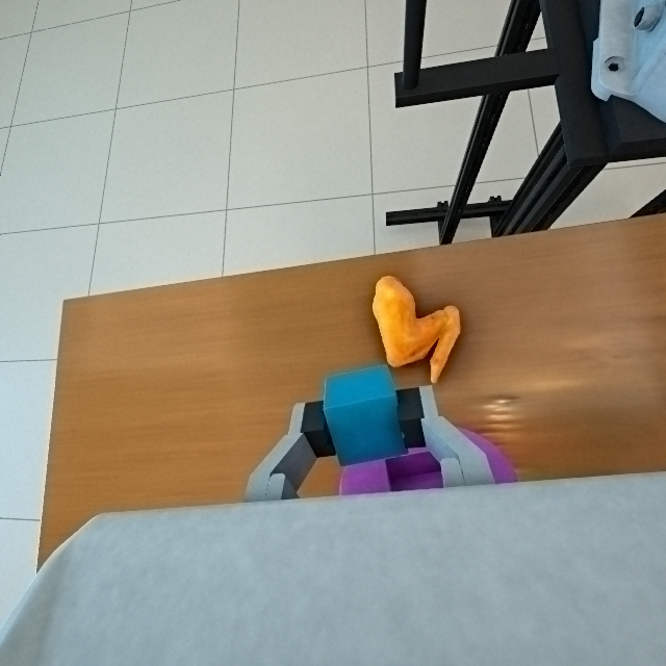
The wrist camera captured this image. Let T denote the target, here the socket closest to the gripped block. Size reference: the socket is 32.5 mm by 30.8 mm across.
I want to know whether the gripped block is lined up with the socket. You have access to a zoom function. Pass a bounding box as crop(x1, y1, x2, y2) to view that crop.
crop(300, 330, 600, 630)
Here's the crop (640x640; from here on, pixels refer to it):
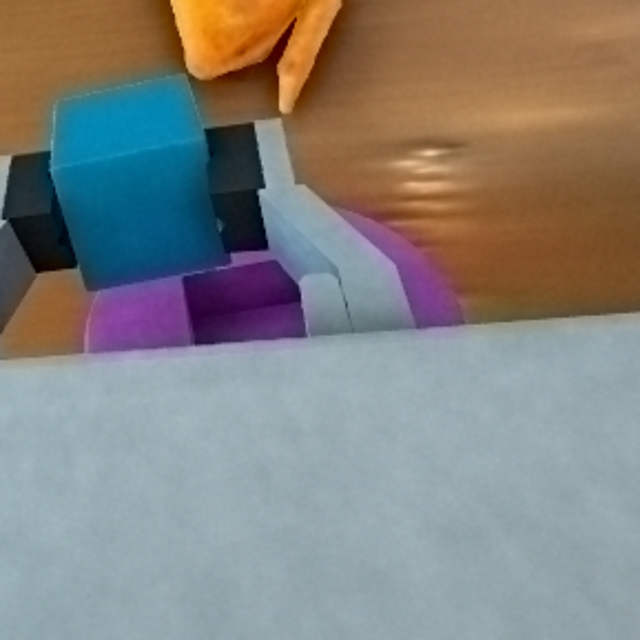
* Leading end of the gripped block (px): x=152, y=235
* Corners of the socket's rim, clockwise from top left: x=180, y=276, x=314, y=252, x=359, y=357, x=197, y=383
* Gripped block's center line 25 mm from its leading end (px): x=126, y=132
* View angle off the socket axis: 45 degrees
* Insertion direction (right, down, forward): [0.24, 0.91, 0.34]
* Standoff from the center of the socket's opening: 26.9 mm
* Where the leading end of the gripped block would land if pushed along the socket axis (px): x=177, y=333
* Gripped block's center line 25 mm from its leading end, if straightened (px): x=126, y=133
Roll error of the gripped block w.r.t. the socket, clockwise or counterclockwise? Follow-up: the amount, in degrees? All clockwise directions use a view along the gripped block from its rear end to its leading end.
Counterclockwise, 1 degree
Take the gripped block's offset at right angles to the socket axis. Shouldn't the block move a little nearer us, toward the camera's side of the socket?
No
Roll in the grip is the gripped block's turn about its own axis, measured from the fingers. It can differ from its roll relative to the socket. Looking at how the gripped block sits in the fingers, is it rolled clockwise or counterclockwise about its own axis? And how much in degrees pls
Counterclockwise, 7 degrees
